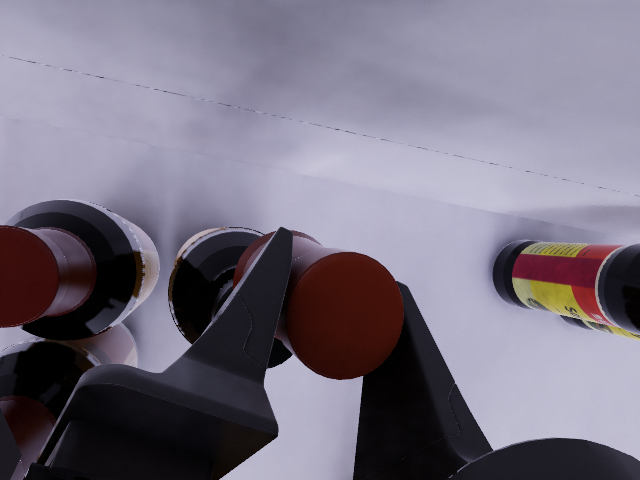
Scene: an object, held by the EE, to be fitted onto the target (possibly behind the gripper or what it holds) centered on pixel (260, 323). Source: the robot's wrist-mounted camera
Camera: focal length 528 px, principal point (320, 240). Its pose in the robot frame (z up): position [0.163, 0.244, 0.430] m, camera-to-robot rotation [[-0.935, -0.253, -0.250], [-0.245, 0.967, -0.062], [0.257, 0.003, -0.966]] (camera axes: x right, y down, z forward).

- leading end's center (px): (286, 284)
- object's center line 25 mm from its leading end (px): (309, 294)
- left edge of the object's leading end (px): (231, 286)
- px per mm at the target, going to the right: 2.8
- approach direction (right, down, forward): [-0.26, 0.00, 0.97]
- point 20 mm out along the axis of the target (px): (269, 333)
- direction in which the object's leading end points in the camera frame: [-0.34, -0.05, 0.94]
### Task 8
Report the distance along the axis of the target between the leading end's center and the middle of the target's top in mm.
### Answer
Unclear from nearly end-on: roughly 0 to 7 mm. A side view would help.
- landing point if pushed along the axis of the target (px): (284, 283)
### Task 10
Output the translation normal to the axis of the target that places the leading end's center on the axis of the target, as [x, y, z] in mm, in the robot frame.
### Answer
[4.9, 15.7, 0.0]
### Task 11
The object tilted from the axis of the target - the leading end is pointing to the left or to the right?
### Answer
left
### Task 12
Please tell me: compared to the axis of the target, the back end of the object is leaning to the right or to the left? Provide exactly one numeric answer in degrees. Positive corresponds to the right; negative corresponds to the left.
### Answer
4.8
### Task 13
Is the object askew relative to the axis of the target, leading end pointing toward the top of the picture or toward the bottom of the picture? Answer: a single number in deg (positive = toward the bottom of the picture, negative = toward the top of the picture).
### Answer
-2.5
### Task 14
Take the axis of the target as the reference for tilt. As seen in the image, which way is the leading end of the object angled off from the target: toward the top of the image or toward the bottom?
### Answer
top
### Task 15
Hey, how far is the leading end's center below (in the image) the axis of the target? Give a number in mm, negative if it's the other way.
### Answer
-14
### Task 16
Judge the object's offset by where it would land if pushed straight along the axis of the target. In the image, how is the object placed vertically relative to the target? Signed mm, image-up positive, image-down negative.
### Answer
+14 mm
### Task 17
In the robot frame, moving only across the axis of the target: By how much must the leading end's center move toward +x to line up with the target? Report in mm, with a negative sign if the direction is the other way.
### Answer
5
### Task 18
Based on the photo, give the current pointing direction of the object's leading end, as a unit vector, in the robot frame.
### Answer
[0.09, -0.02, -1.00]
